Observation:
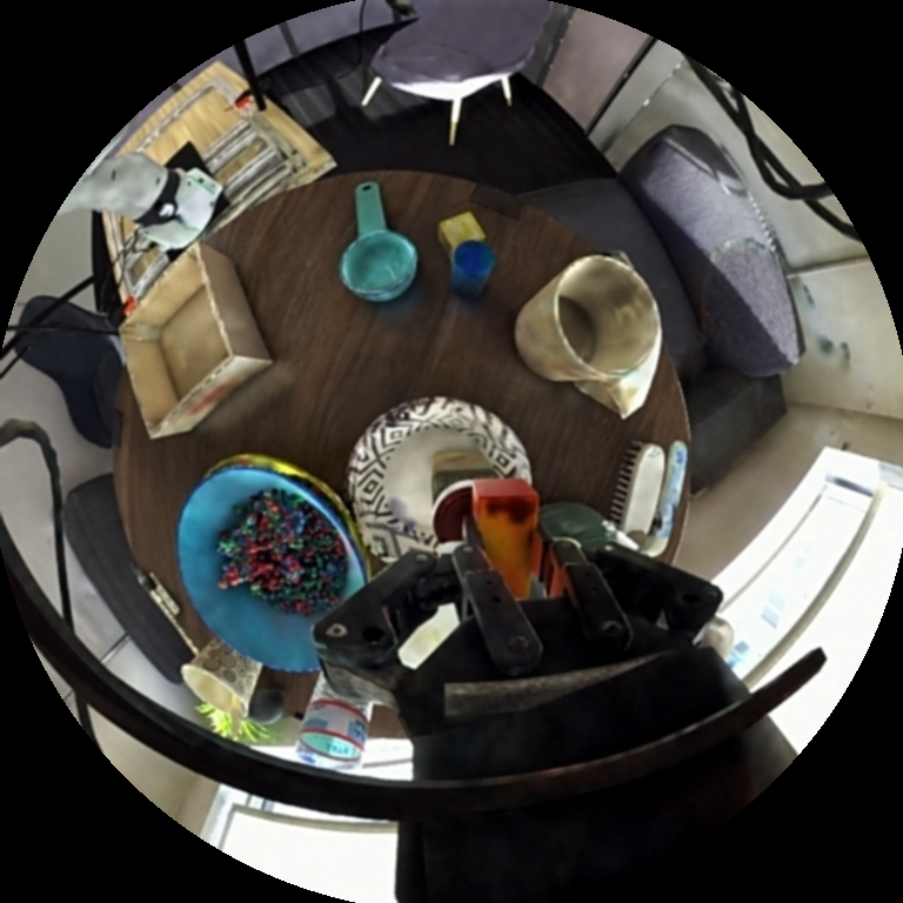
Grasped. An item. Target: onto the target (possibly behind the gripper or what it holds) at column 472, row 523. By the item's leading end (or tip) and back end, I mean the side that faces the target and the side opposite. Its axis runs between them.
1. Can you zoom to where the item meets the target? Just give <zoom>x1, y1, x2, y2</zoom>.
<zoom>360, 370, 580, 590</zoom>
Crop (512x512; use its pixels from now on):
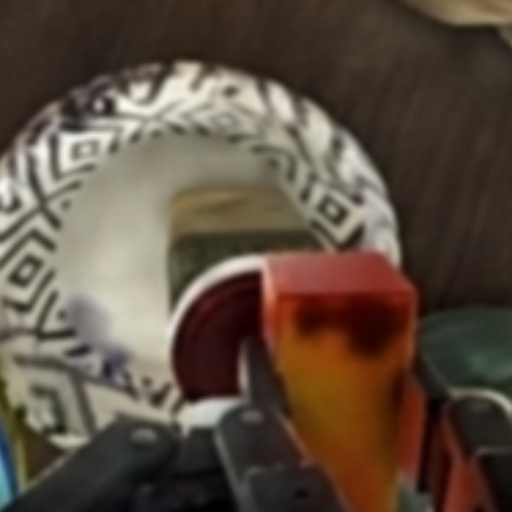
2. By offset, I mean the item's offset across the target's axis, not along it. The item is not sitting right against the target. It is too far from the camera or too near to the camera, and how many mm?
Too far from the camera, by 7.6 mm.
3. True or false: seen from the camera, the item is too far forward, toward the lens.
False
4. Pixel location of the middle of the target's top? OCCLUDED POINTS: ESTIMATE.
x=261, y=356
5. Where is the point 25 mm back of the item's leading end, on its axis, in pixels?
x=337, y=417
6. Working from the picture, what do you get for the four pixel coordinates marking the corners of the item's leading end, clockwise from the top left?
x=262, y=252, x=383, y=250, x=367, y=466, x=259, y=472
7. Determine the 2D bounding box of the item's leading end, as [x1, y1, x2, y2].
[259, 250, 383, 472]
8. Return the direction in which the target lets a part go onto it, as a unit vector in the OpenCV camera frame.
[-0.05, -0.19, 0.98]
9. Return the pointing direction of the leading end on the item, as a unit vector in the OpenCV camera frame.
[-0.02, -0.20, 0.98]
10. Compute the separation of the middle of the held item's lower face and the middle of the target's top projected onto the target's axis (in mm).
1.3 mm
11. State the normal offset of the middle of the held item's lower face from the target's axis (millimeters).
14.4 mm
